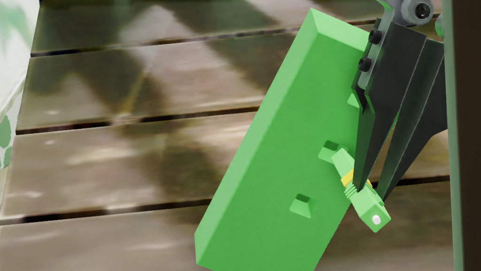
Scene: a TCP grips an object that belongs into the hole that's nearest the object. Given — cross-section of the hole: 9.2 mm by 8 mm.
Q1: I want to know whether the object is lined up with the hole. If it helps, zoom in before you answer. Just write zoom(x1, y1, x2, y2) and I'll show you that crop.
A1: zoom(290, 110, 390, 210)
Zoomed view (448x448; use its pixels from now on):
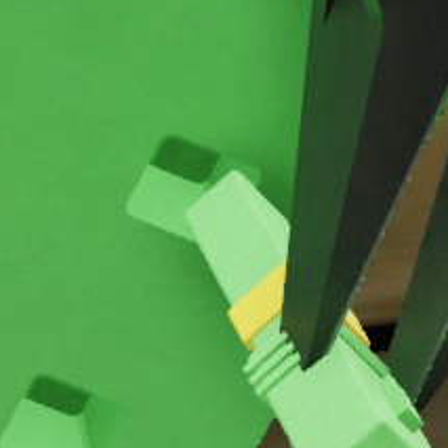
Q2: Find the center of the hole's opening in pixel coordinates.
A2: (193, 192)
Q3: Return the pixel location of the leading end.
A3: (234, 217)
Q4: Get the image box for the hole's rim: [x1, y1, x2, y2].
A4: [122, 131, 265, 252]
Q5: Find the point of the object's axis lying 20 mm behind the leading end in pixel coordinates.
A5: (291, 319)
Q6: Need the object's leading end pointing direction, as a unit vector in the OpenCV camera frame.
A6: [-0.16, -0.39, 0.91]
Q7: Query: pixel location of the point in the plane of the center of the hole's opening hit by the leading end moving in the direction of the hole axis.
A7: (230, 204)
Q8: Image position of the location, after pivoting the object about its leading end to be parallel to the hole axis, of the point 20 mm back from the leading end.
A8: (265, 330)
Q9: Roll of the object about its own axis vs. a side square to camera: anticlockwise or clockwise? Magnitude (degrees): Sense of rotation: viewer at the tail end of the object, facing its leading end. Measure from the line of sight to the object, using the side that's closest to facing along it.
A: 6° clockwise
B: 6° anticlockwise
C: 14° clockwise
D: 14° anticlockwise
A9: D
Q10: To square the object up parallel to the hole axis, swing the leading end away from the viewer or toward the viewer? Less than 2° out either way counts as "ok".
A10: ok
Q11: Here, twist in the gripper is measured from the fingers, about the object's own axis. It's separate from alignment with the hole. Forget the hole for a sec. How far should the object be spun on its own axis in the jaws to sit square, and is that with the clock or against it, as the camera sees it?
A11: 25 degrees against the clock
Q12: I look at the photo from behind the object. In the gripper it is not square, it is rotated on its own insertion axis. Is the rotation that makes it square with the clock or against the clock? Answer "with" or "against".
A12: against
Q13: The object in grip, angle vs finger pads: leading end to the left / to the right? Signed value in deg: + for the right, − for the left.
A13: -2
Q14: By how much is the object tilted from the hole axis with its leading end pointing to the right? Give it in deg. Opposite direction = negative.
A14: -6
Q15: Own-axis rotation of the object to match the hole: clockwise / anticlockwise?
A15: Anticlockwise
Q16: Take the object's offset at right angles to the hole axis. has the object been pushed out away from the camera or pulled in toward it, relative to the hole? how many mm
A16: pushed out away from the camera, 2.0 mm
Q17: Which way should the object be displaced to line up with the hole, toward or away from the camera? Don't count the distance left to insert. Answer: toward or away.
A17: toward
